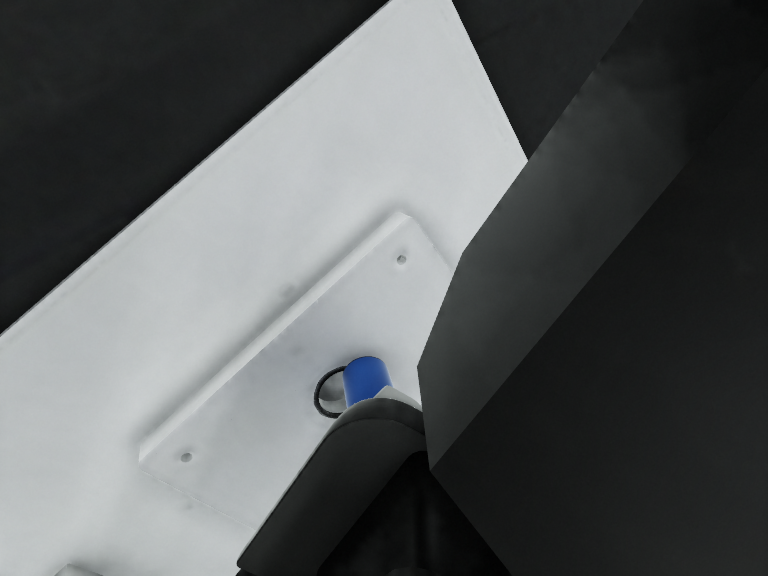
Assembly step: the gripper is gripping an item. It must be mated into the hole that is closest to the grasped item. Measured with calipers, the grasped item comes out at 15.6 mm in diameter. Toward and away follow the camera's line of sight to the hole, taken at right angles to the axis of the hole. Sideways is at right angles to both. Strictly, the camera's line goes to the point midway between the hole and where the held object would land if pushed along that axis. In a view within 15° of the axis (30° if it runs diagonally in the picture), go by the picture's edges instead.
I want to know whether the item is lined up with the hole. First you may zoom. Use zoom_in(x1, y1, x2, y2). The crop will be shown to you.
zoom_in(290, 300, 460, 470)
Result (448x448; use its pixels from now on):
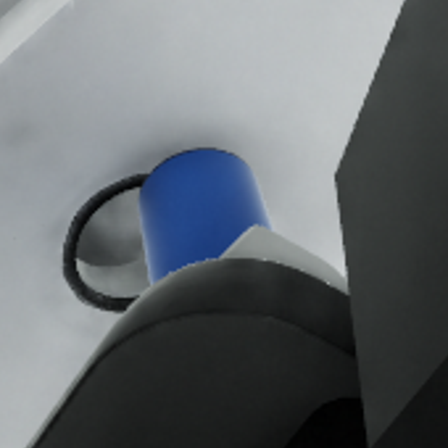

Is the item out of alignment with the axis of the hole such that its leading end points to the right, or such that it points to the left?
right

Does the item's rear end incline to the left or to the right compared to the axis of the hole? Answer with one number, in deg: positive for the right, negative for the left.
-13

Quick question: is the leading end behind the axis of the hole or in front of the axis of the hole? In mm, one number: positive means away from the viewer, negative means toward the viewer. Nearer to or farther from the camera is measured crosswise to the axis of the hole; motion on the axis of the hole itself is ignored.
-3

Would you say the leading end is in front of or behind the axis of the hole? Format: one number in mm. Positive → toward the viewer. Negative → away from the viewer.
3
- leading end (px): (198, 196)
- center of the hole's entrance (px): (139, 244)
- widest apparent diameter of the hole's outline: 134 px
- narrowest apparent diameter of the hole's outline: 104 px
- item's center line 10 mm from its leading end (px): (210, 247)
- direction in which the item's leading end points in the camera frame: [-0.19, -0.44, 0.88]
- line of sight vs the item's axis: 38°
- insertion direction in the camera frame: [-0.40, -0.34, 0.85]
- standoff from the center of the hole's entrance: 2 mm
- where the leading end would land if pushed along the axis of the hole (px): (191, 187)
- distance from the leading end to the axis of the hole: 10 mm
